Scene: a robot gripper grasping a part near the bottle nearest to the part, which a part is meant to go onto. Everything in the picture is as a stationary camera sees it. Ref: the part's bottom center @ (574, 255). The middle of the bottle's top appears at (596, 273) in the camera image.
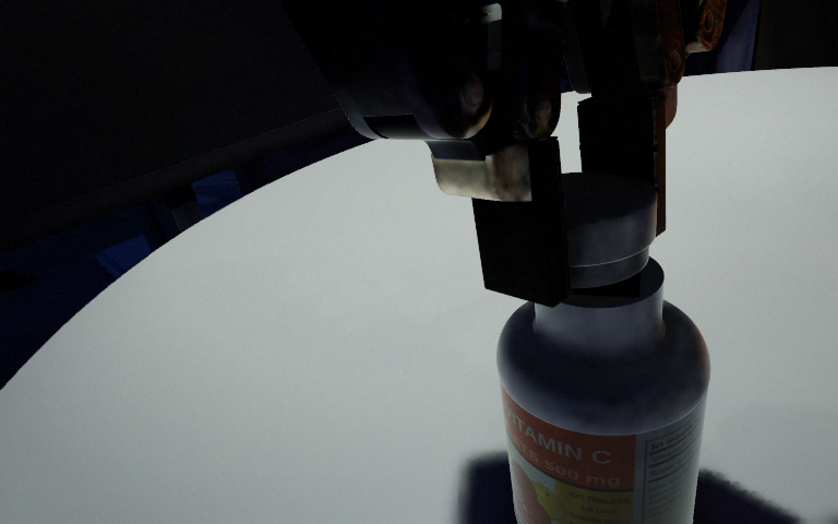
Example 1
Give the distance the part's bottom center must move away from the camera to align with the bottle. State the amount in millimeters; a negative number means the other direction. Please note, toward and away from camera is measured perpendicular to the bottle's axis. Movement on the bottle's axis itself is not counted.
-5.0
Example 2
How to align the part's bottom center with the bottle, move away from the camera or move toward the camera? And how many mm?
5.0 mm toward
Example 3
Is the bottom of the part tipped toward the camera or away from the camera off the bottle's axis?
Toward
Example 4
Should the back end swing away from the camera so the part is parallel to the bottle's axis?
No
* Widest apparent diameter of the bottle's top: 130 px
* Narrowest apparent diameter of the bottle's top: 64 px
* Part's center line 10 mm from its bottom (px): (573, 220)
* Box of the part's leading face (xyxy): [505, 228, 648, 288]
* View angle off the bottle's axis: 59°
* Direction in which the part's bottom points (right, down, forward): [0.15, 0.90, 0.41]
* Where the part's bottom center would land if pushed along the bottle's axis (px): (574, 263)
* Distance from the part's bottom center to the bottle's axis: 7.3 mm
